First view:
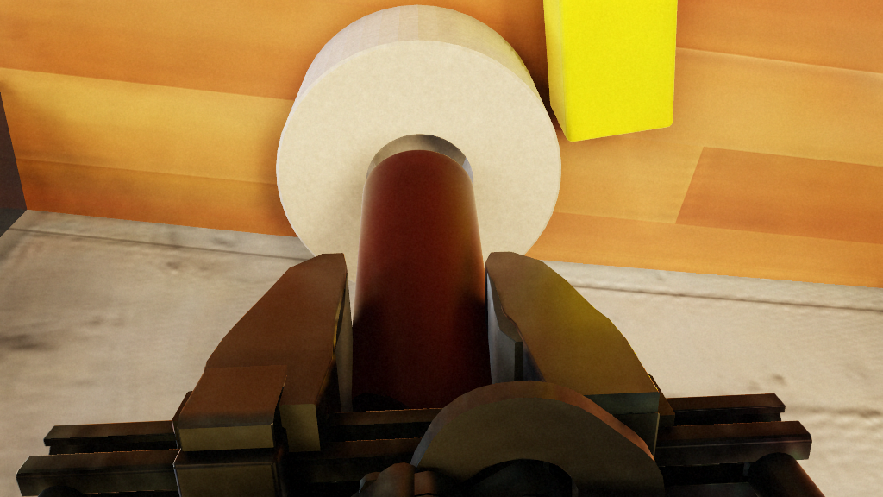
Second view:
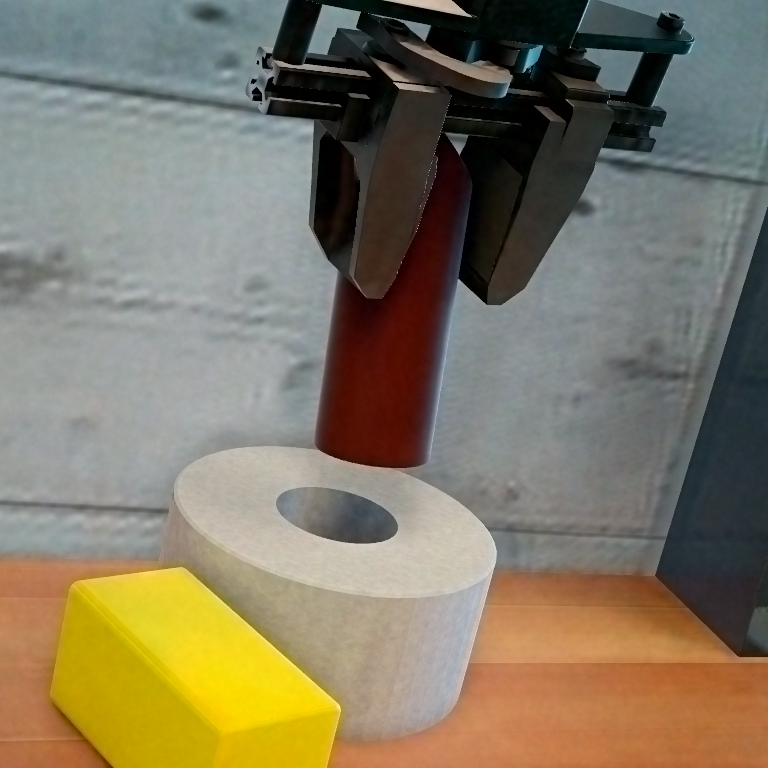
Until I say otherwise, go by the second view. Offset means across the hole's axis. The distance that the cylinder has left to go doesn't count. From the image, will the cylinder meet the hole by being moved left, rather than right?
Yes
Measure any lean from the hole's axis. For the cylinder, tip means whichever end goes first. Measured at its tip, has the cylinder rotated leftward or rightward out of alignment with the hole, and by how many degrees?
Rightward, 4.9°
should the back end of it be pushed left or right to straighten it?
right
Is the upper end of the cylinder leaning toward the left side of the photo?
Yes
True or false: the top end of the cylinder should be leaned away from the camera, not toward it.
False
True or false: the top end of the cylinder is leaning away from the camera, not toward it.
True
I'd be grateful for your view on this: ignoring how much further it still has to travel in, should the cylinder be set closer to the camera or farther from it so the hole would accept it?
farther
